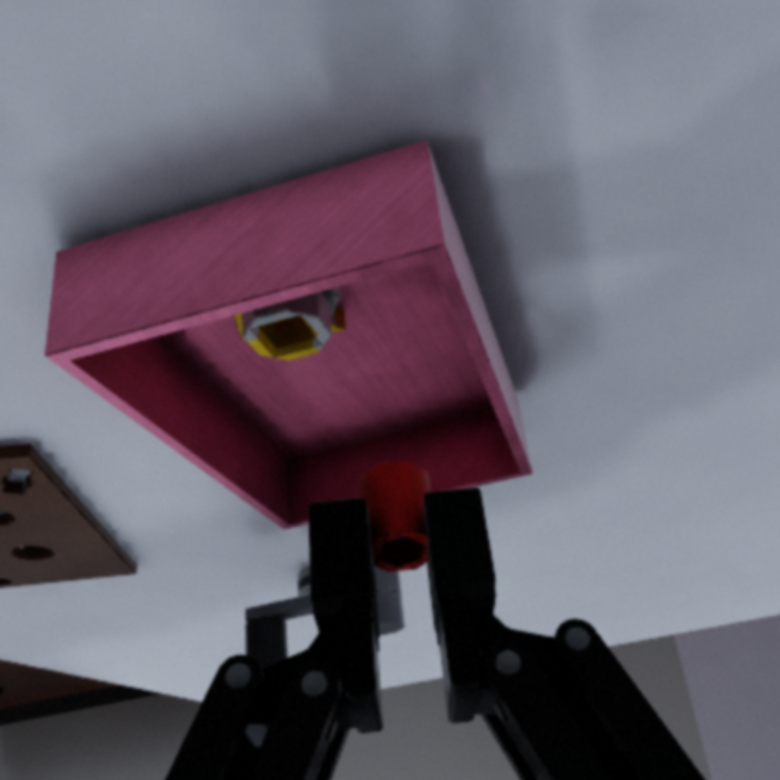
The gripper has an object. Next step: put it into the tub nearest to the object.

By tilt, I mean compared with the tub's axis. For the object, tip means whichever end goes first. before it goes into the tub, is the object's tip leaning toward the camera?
no
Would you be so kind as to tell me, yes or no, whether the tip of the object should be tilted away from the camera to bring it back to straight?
No
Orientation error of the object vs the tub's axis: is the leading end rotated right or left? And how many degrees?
1.1 degrees right
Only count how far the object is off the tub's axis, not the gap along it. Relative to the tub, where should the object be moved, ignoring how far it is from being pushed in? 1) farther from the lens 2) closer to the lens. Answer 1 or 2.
1
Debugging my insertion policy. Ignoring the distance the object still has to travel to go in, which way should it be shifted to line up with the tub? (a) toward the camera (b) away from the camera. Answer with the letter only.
b
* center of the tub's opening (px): (341,428)
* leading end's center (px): (414,492)
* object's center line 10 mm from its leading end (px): (419,539)
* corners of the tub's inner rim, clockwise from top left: (67,360), (433,259), (521,472), (288,525)
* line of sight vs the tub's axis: 61.6 degrees
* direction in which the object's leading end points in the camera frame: [-0.12, -0.75, 0.65]
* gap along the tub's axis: 29.6 mm
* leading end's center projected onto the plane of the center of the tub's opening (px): (396,354)
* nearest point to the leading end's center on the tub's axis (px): (351,552)
